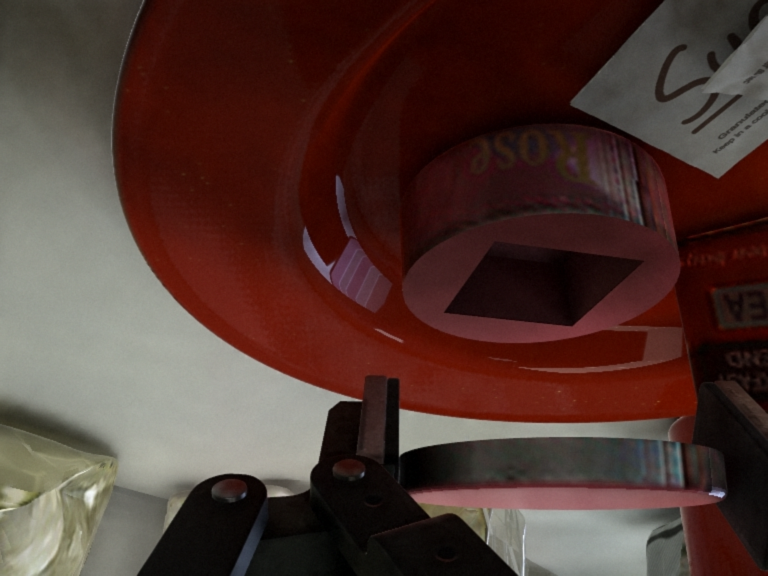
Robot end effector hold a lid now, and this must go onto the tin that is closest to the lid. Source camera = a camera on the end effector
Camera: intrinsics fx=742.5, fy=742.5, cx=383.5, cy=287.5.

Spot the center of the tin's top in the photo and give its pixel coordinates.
[537, 288]

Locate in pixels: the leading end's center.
[554, 460]

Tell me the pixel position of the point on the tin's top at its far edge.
[543, 342]

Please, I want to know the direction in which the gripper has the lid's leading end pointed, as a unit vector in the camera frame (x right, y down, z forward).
[0.02, -0.94, 0.34]

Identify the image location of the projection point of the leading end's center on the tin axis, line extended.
[557, 464]

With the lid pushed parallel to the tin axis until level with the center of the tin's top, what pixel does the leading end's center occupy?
[534, 281]

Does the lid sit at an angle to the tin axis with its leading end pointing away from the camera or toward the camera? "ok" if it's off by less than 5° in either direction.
toward

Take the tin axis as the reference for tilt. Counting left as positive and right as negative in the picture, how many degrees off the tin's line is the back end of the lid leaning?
3.2°

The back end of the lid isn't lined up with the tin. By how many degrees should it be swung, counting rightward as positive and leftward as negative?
+3.2°

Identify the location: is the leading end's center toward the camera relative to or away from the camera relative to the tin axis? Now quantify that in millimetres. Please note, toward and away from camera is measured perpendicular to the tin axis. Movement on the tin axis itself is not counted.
toward, 3.8 mm

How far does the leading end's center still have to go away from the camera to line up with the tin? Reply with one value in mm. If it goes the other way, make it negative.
3.8
